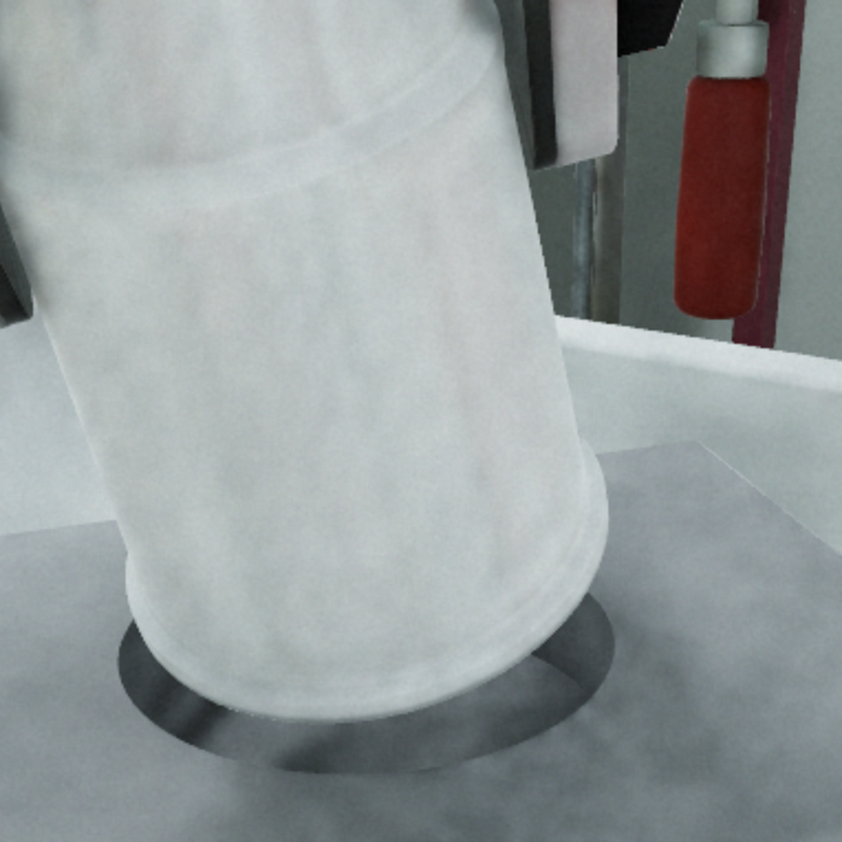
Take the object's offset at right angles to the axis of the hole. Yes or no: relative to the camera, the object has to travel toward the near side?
No
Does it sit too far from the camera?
No.
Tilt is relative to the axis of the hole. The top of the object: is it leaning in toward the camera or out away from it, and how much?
In toward the camera, 17 degrees
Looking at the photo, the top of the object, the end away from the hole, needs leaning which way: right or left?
right
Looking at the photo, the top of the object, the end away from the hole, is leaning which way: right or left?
left
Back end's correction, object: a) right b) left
a
